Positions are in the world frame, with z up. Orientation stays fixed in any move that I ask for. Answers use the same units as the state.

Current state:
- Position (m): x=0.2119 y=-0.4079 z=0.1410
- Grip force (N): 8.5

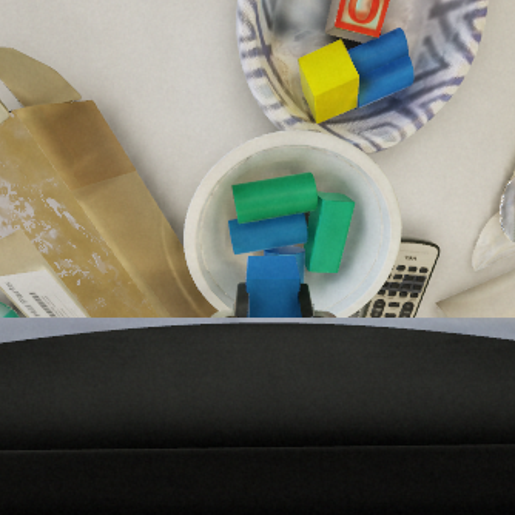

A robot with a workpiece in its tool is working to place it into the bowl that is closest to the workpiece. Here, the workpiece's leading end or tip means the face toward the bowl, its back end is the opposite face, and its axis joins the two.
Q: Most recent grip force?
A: 8.5 N

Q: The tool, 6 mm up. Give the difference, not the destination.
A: x=0.0000 y=0.0000 z=0.0060
